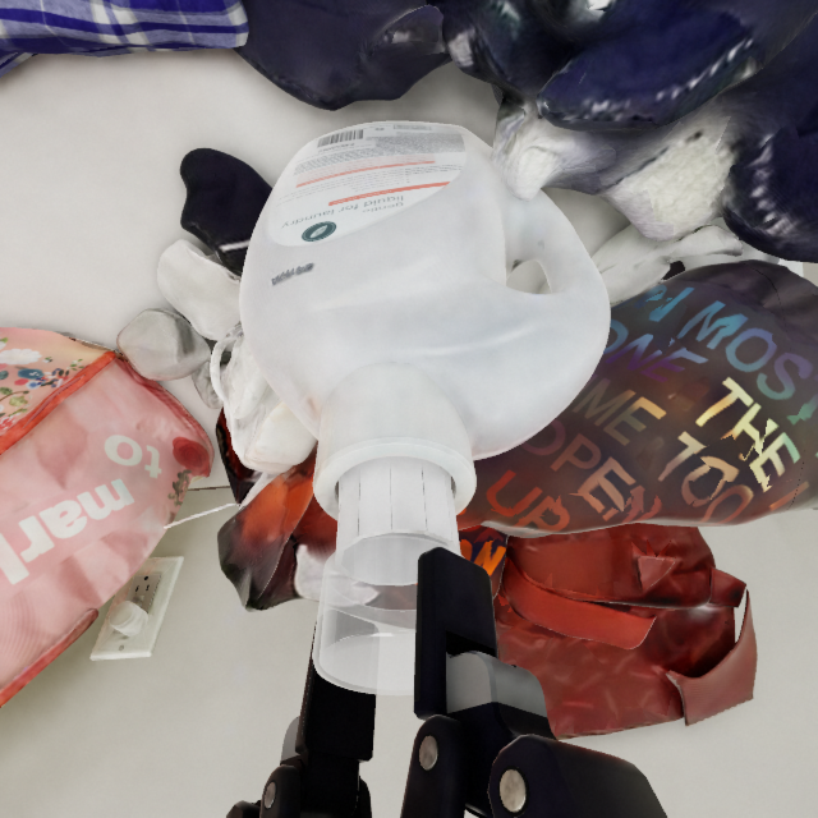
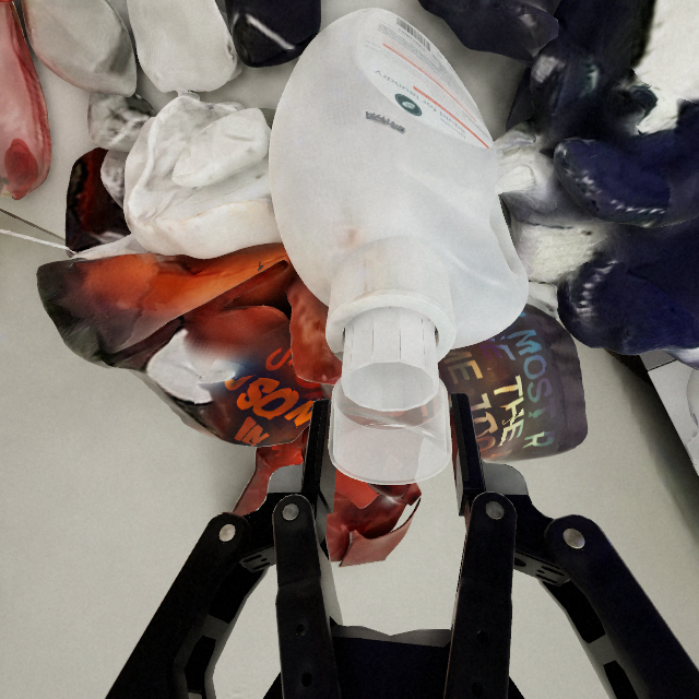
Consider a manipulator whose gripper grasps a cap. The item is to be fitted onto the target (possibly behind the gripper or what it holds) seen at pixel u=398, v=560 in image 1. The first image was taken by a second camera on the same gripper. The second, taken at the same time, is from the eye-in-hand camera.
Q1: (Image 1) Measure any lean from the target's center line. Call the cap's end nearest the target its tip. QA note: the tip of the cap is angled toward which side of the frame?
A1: Right

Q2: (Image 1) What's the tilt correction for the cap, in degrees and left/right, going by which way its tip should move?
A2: 4° left

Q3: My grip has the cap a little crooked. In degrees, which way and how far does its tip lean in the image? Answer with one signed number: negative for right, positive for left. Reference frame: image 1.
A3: -4°

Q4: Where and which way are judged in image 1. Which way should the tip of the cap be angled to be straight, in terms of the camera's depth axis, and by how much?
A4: Toward the camera, 5°

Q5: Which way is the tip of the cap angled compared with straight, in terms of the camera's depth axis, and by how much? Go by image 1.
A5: Away from the camera, 5°

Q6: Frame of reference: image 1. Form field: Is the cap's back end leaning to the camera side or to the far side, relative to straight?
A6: The back end leans 5° to the camera side.
